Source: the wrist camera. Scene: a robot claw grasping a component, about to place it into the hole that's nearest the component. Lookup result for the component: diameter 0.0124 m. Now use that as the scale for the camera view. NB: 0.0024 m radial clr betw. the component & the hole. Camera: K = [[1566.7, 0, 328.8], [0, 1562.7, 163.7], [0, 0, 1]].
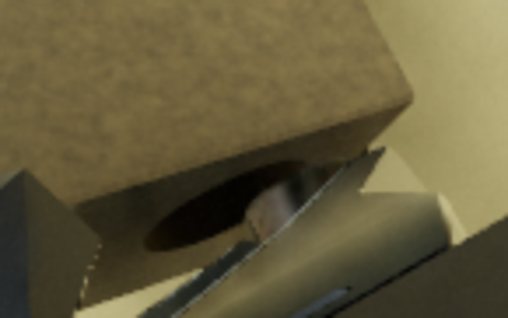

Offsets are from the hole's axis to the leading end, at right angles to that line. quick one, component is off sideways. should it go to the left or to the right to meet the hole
to the left

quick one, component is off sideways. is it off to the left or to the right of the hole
to the right

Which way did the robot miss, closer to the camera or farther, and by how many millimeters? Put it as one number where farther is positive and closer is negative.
+2.9 mm
